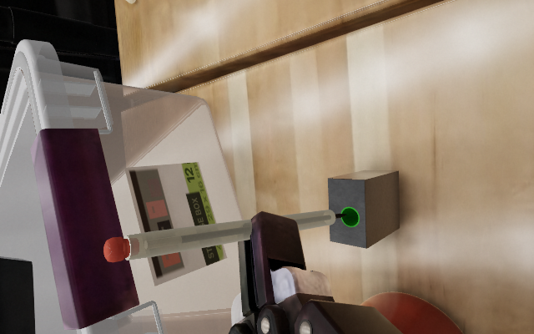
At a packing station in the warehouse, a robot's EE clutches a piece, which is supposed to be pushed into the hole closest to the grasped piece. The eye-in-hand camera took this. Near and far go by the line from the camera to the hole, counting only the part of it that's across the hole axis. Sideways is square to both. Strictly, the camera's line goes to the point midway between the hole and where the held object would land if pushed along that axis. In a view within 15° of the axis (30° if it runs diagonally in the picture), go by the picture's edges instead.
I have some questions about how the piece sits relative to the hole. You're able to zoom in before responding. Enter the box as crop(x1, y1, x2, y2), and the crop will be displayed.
crop(300, 180, 400, 280)
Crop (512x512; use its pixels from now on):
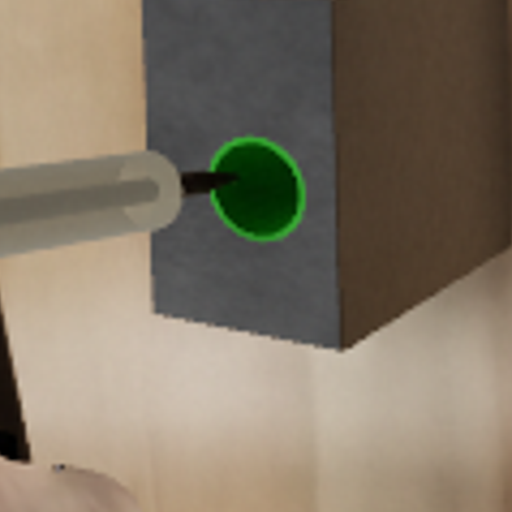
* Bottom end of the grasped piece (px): [236, 177]
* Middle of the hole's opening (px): [255, 189]
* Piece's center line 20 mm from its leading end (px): [125, 193]
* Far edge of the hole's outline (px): [218, 204]
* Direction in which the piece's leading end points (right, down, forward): [0.74, 0.02, 0.68]

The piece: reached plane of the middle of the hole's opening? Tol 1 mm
Yes
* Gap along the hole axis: 0.2 mm
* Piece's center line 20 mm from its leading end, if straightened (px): [139, 216]
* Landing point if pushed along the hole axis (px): [237, 176]

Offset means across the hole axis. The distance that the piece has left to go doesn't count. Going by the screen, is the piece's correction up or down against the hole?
The correction is down on the screen.

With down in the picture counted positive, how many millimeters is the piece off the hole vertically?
-2.0 mm

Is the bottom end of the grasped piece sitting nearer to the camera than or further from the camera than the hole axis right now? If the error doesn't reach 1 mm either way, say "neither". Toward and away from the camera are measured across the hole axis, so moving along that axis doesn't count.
Further

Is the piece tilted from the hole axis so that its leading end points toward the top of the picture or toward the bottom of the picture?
Down

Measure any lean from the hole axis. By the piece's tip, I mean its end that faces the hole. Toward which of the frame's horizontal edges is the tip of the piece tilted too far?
Toward the bottom edge

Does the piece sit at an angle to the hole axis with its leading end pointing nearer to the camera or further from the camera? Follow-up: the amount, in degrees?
2 degrees nearer

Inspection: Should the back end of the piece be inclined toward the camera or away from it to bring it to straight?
The back end should be inclined 2° toward the camera.
